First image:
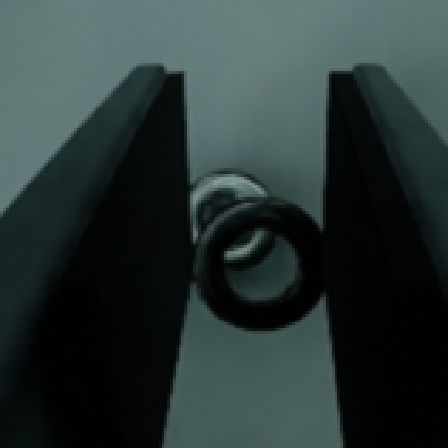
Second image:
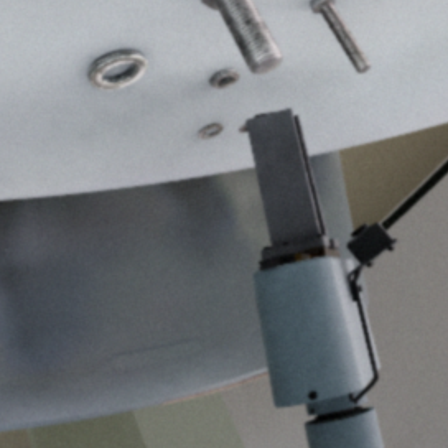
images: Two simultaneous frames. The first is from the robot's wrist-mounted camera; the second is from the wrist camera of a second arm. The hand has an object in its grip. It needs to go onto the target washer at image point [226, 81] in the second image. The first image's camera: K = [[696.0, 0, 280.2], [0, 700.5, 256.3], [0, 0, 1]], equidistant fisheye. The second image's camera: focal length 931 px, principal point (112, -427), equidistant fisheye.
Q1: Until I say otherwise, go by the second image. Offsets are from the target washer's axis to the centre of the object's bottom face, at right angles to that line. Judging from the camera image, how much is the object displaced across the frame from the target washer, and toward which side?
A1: 3 mm toward the right
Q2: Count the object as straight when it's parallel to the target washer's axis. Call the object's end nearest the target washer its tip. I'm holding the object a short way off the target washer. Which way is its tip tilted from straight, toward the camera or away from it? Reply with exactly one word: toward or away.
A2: toward
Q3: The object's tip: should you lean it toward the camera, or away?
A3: away
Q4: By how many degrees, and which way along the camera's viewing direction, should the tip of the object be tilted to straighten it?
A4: 10.1° away from the camera
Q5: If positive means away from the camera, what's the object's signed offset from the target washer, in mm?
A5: +13 mm
